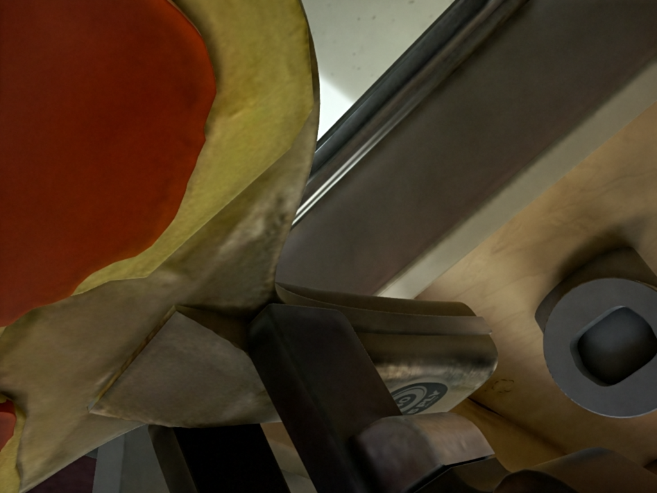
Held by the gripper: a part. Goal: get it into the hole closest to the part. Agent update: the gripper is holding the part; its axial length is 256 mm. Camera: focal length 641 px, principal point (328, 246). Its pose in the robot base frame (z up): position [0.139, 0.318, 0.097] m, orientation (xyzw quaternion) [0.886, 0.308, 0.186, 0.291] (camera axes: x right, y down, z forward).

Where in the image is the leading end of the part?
(444, 360)

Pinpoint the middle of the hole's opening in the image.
(612, 346)

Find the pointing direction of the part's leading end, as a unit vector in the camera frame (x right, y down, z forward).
[0.64, 0.17, 0.75]

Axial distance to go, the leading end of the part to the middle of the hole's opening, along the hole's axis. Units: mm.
Can't tell exactly when looking along the axis: probably 126 to 160 mm. A look from the side would help.

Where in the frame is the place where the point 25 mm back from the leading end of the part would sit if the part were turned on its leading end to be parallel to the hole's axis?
(400, 364)

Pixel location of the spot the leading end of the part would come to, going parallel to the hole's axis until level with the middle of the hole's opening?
(586, 346)

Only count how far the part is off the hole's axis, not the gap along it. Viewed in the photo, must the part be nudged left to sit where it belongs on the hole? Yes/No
No

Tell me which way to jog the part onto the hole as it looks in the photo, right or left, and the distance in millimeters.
Right, 11 millimeters

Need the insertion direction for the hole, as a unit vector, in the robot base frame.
[0.89, 0.00, -0.46]

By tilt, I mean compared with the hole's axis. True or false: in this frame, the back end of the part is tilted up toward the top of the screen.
True

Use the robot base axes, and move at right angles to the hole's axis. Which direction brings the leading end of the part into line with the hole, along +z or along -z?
+z

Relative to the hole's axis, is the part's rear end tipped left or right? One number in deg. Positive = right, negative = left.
-4

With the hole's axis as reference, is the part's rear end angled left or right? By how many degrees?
4 deg left

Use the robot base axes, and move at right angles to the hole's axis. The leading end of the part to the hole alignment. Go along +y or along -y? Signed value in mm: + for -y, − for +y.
-9

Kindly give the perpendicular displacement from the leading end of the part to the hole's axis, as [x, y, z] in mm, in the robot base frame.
[3.0, 9.4, 5.8]

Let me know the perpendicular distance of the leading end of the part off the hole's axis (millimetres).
11
